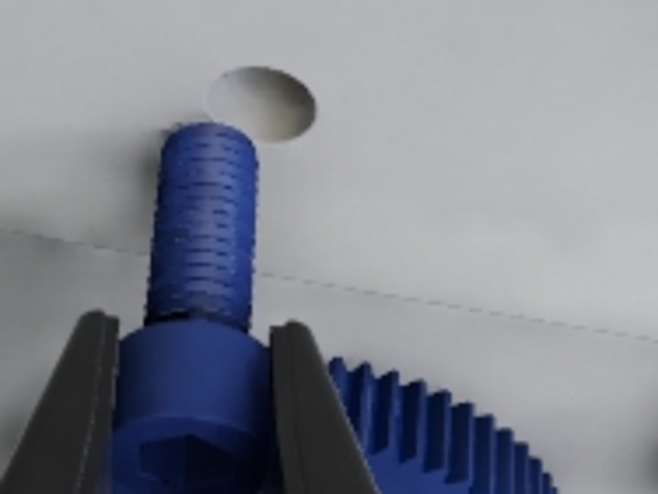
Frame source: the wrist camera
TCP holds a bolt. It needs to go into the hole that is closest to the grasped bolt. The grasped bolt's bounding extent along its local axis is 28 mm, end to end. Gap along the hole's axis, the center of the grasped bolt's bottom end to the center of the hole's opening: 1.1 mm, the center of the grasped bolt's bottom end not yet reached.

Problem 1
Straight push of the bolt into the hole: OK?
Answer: Not yet. Tilt the bolt's tail end 5° to the left and 2° nearer to the camera, pivoting on its leading end. Move the bolt 3.5 mm to the right and 5.6 mm nearer to the camera. Then push it straight in.
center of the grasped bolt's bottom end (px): (210, 153)
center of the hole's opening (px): (260, 107)
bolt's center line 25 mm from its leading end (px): (190, 423)
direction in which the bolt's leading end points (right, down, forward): [0.07, -0.69, 0.72]
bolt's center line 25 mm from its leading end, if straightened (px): (161, 411)
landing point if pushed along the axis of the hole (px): (212, 144)
